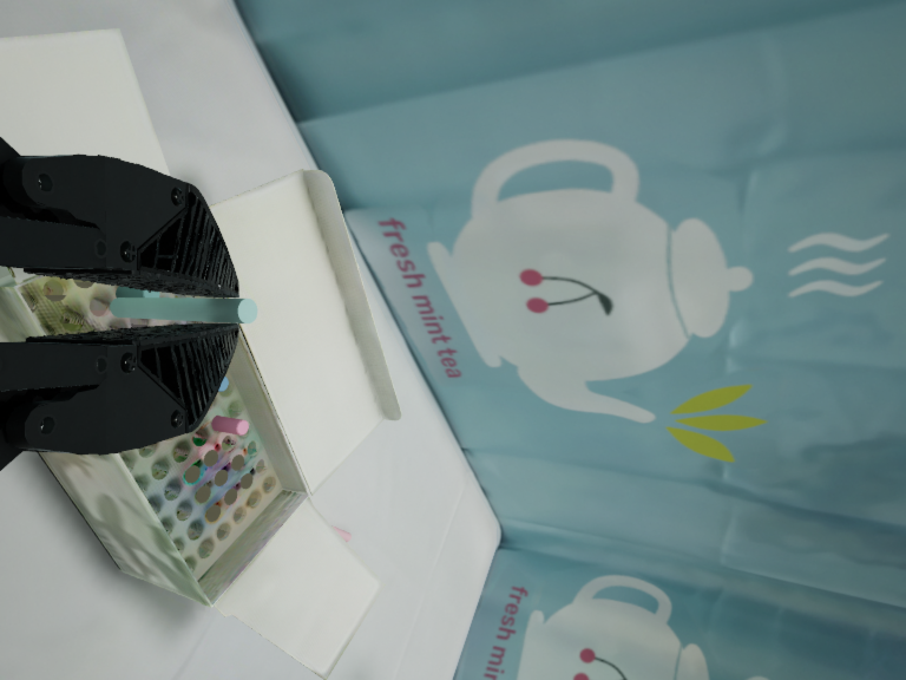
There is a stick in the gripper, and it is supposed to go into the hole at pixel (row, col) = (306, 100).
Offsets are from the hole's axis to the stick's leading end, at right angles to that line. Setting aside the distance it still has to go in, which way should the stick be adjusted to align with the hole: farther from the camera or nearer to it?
Farther

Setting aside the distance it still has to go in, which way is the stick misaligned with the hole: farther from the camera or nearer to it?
Nearer

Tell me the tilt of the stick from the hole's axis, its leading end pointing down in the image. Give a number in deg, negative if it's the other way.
0

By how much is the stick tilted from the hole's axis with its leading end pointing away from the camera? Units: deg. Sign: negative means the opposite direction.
-1

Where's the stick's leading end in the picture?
(119, 307)

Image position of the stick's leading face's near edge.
(109, 307)

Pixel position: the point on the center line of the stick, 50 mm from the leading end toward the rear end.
(206, 310)

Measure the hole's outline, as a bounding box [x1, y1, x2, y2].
[89, 296, 110, 316]

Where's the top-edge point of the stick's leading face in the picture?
(119, 297)

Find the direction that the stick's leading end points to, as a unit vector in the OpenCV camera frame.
[-0.89, -0.04, 0.45]

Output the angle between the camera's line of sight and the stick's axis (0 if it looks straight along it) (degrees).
32 deg

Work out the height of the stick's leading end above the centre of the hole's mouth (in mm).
25.7 mm

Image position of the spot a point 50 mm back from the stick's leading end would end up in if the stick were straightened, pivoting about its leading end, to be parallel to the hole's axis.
(204, 310)
